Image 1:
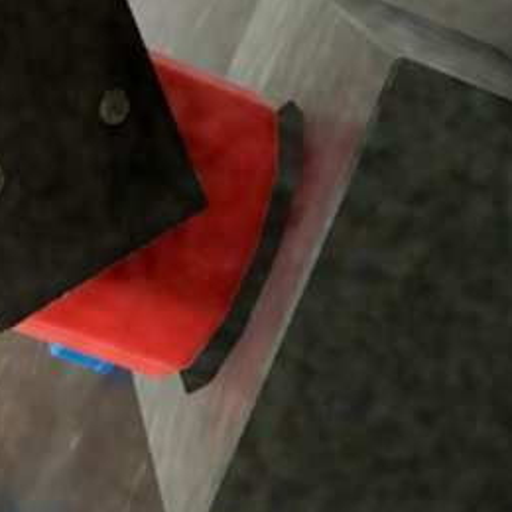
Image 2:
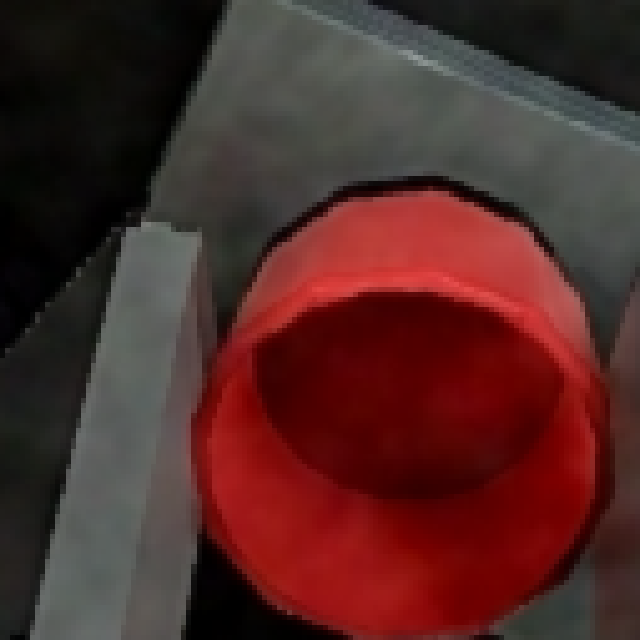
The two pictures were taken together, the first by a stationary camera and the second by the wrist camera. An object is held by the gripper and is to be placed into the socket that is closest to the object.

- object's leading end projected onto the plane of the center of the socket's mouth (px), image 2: (410, 344)
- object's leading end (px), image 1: (215, 237)
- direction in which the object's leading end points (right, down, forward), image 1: [0.89, 0.34, 0.31]
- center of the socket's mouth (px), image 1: (239, 245)
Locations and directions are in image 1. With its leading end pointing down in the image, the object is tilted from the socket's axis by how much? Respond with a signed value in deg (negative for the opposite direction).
0
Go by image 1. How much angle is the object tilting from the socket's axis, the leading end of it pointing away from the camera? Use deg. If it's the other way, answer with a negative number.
+4
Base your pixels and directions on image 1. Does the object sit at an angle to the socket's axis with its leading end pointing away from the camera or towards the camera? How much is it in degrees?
away, 4°
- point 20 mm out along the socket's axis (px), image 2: (419, 419)
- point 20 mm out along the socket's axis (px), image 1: (82, 188)
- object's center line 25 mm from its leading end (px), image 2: (404, 452)
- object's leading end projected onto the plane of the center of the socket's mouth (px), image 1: (239, 245)
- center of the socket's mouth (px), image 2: (410, 343)
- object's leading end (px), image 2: (411, 354)
